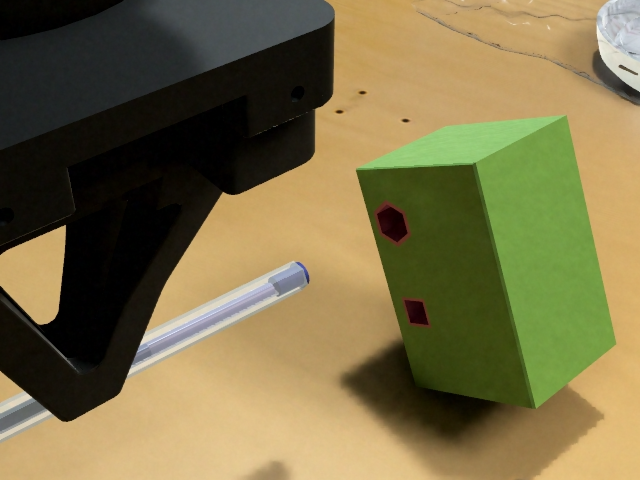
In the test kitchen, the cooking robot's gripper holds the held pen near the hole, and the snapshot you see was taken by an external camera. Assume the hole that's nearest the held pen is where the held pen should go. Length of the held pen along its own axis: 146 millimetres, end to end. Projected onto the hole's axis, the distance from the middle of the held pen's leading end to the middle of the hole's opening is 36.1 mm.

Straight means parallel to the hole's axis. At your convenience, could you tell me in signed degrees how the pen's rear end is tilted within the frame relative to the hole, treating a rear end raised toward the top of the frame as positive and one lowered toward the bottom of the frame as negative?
+2°

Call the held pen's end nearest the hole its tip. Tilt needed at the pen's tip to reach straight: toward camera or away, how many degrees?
Away, 4°

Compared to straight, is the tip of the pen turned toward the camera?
Yes

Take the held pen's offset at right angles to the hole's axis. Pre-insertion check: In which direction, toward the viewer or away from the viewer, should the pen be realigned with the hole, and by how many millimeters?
Away from the viewer, 2.3 mm

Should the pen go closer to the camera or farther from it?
Farther

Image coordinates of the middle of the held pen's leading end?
(301, 271)

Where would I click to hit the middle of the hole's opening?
(392, 223)

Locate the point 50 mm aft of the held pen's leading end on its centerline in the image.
(132, 356)

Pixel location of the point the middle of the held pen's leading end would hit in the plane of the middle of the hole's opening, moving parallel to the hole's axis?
(396, 220)

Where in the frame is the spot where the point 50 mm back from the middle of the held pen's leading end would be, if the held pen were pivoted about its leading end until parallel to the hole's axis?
(140, 358)
